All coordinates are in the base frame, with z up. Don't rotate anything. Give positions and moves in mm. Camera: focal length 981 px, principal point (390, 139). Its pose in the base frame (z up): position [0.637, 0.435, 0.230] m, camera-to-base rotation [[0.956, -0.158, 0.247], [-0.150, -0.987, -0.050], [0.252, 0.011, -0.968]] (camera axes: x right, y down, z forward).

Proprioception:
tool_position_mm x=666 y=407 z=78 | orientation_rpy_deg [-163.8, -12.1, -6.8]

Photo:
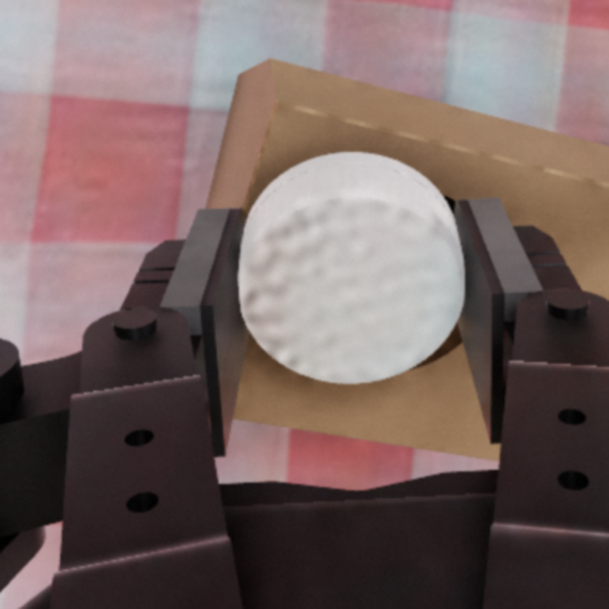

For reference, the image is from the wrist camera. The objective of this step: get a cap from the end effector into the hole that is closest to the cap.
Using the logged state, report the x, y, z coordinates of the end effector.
x=666 y=407 z=78

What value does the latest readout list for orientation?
[-163.8, -12.1, -6.8]
